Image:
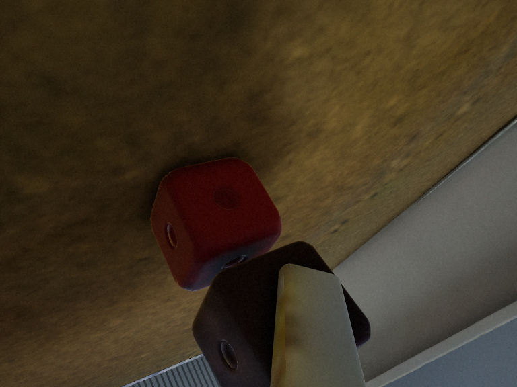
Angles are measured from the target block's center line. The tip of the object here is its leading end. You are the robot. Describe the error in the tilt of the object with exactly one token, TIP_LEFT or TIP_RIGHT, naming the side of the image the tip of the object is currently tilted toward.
TIP_LEFT
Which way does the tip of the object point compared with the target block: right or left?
Left
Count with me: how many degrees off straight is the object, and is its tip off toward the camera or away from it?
3 degrees, away from the camera.
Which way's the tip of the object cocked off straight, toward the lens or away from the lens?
Away
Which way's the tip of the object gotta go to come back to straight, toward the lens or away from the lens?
Toward
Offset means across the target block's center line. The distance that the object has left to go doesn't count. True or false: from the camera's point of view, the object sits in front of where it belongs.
True
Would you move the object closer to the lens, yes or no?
No
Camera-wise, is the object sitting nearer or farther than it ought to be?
nearer
